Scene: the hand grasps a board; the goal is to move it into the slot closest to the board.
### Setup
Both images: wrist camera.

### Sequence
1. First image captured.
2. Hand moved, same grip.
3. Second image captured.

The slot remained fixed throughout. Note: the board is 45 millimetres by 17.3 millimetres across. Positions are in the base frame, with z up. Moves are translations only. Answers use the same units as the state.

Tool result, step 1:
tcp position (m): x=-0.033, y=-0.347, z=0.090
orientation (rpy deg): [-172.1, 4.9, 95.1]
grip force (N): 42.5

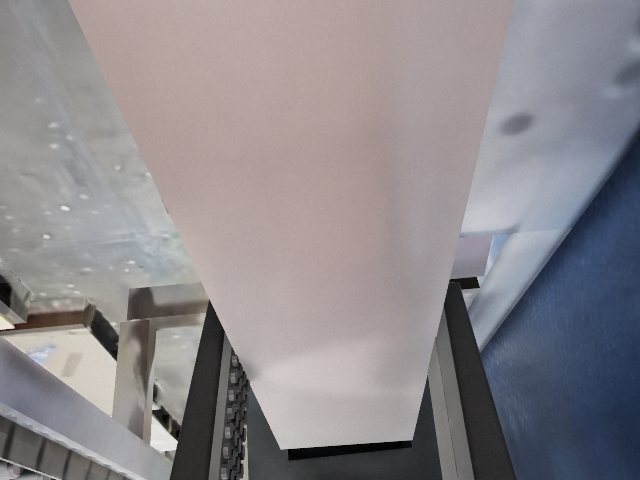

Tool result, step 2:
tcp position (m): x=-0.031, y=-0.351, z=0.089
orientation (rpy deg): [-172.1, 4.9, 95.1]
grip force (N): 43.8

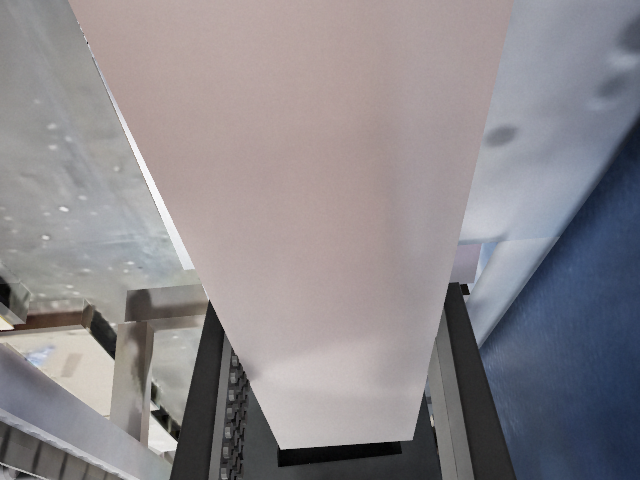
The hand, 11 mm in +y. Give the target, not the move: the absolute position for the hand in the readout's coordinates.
x=-0.031, y=-0.340, z=0.089
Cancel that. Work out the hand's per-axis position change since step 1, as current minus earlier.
x=0.002, y=-0.004, z=-0.001
